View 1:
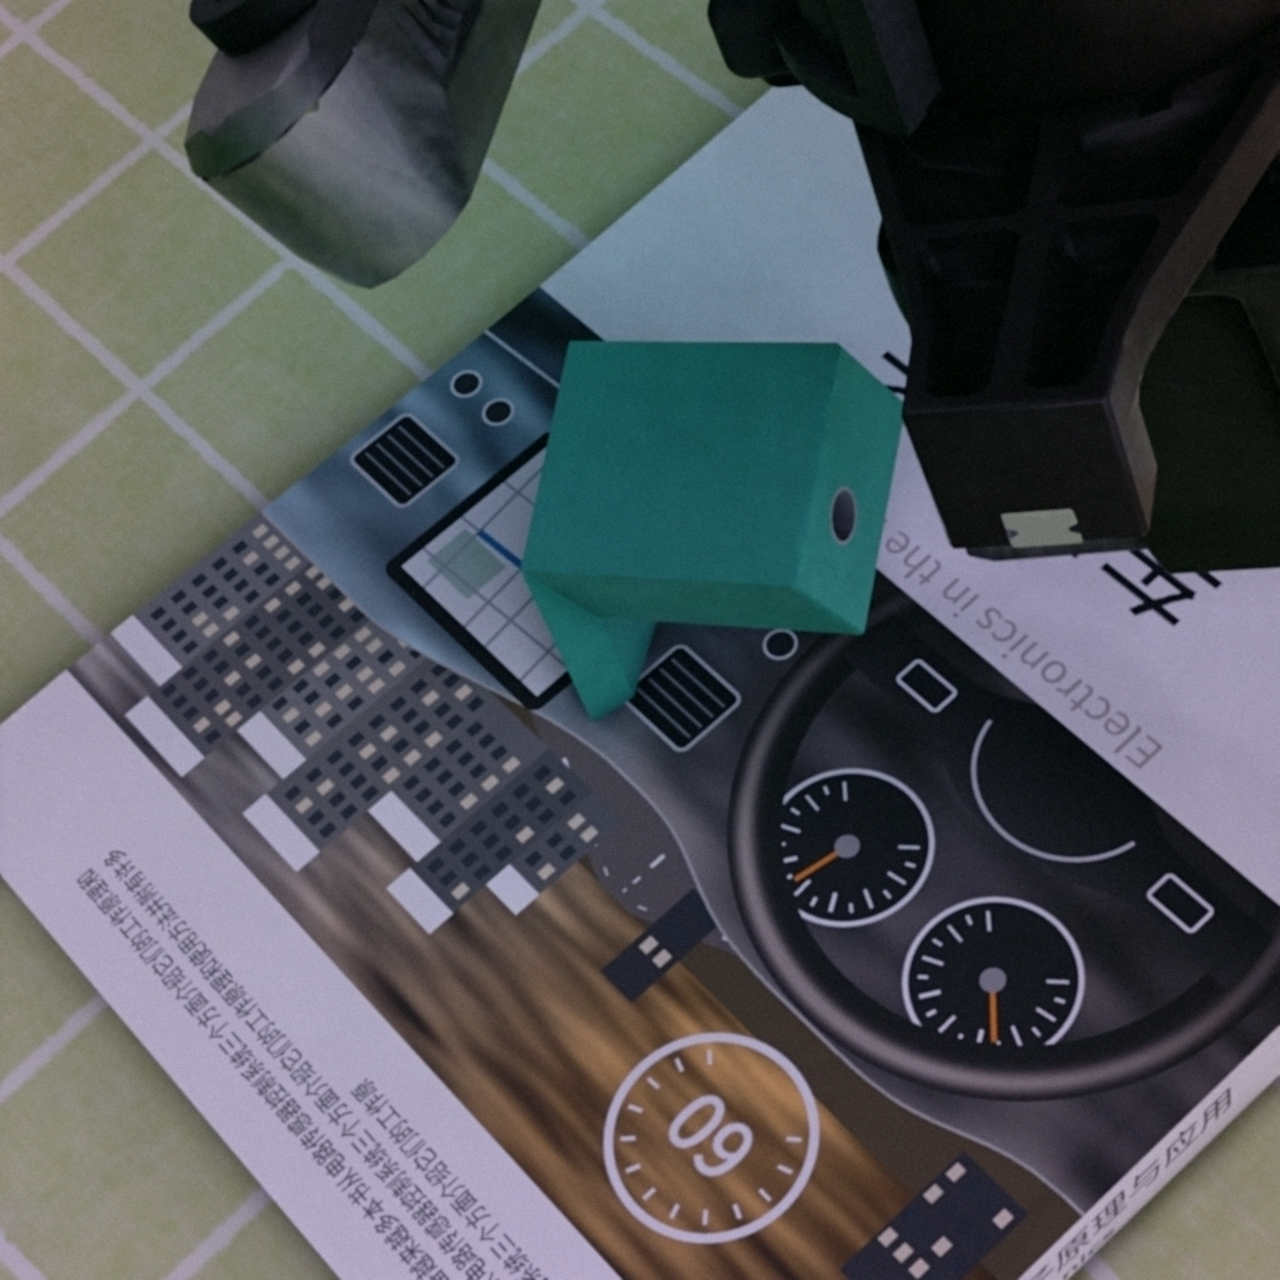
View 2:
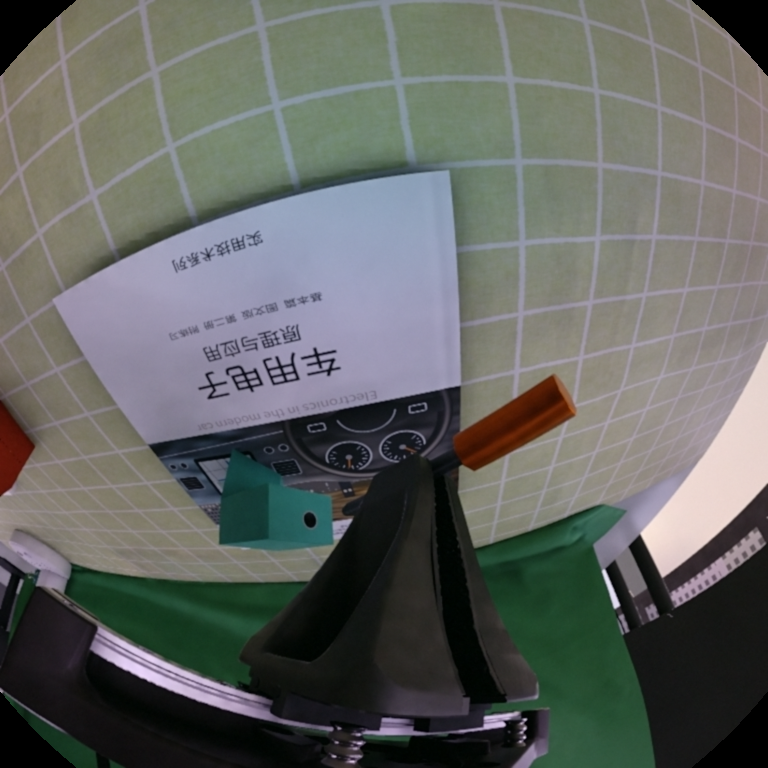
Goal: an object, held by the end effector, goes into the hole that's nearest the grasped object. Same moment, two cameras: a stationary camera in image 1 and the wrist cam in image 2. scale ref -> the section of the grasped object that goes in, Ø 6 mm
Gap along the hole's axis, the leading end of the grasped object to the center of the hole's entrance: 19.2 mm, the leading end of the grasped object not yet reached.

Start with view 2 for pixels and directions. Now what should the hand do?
Swing the object's rear end 7.1° toward the bottom of the picture and 7.5° further from the camera, pivoting on its leading end. Shift the object 3 mm nearer to the camera. Then guide it straight in.
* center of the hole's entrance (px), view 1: (843, 515)
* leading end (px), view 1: (968, 541)
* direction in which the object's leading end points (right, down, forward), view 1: [-0.92, 0.07, 0.40]
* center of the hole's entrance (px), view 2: (310, 520)
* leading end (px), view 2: (345, 511)
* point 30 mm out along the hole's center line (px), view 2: (361, 508)
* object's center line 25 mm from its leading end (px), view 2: (387, 492)
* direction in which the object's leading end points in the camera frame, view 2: [-0.66, 0.52, 0.54]
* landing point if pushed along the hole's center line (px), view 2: (314, 518)
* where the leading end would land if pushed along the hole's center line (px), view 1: (843, 536)
